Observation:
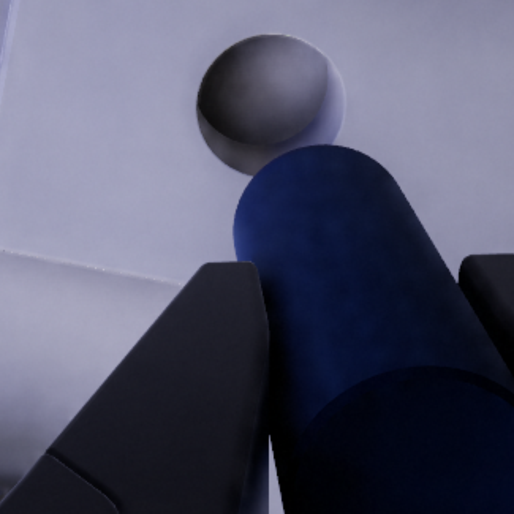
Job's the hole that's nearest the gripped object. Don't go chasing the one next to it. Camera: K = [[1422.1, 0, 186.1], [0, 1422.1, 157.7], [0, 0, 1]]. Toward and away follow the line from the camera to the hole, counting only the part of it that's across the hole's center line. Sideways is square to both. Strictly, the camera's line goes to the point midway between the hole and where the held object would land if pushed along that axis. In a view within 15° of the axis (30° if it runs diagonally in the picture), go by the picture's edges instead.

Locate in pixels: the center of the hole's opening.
[270, 107]

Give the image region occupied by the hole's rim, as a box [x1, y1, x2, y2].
[197, 35, 343, 176]

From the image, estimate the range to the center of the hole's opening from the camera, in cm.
16.3 cm

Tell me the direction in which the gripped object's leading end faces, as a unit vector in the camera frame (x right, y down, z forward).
[-0.03, -0.27, 0.96]

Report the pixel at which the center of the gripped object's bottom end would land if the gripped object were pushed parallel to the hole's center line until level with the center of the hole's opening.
[281, 128]

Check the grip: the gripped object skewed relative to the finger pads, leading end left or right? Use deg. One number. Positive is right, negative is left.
-0.8

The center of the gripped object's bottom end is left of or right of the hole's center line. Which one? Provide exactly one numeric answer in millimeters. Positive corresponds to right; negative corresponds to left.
+0.3

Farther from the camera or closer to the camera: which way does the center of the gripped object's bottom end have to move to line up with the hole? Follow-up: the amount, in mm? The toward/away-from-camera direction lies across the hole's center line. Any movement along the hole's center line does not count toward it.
2.8 mm closer

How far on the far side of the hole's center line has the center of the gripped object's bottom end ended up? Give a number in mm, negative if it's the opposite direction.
+2.8

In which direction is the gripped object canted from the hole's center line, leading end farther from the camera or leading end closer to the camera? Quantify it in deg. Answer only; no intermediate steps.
0.7° farther
